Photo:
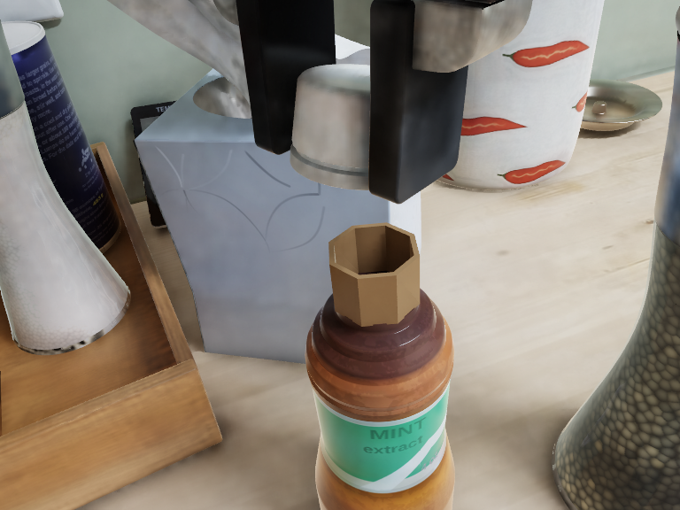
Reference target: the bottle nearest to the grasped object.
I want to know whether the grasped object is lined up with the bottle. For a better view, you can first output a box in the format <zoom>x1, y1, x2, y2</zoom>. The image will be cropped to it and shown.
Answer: <zoom>170, 30, 480, 340</zoom>
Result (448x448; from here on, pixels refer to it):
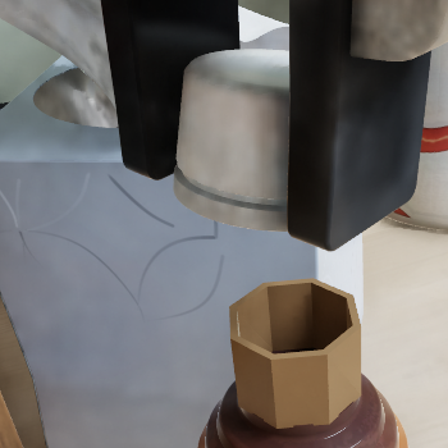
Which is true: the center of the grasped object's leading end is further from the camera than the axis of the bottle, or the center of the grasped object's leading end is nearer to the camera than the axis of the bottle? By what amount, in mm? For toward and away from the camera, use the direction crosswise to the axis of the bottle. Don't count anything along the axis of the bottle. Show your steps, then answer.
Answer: Leading end at [269, 194], bottle at [293, 316]
Gap along the axis ≈ 26.6 mm
Pushed straight on, it lands at [280, 328]
Its miss has a component of 11.1 px nearer to the camera
Scale that way ≈ 3.42 px/mm
Offset = 11.1 / 3.42 = 3.2 mm
Answer: 3.2 mm nearer
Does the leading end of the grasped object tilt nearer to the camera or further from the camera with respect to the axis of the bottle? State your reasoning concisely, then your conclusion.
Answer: If it were straight, the grasped object would be seen about 62° from end-on
It's seen about 70° from end-on
Its upper end leans 70 - 62 = 8° further from the camera, so its leading end points nearer to the camera
Answer: nearer
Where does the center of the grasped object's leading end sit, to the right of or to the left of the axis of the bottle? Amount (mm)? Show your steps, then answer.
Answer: Leading end at [269, 194], bottle at [293, 316]
Gap along the axis ≈ 26.6 mm
Pushed straight on, it lands at [280, 328]
Its miss has a component of 14.0 px to the left
Scale that way ≈ 5.63 px/mm
Offset = 14.0 / 5.63 = 2.5 mm
Answer: 2.5 mm left
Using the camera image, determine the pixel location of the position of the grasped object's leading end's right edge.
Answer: [365, 200]
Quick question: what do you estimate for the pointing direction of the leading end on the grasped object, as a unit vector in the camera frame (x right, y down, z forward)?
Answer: [-0.07, 0.87, 0.50]
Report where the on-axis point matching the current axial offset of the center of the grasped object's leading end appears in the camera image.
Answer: [285, 183]
